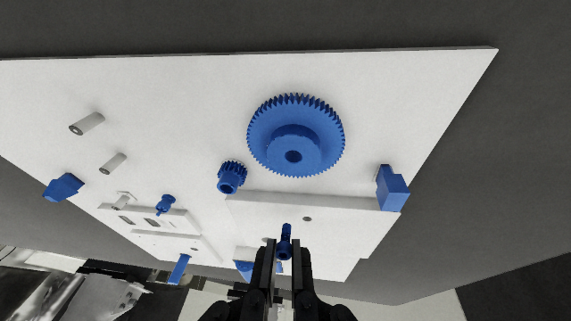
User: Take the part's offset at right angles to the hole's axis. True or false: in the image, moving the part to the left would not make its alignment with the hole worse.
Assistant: False

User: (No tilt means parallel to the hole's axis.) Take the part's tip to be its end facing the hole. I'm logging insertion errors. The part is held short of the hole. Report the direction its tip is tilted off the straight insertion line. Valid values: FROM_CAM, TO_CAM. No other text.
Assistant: FROM_CAM

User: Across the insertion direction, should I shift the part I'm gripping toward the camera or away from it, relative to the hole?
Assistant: I should shift it away from the camera.

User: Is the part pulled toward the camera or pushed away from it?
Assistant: pulled
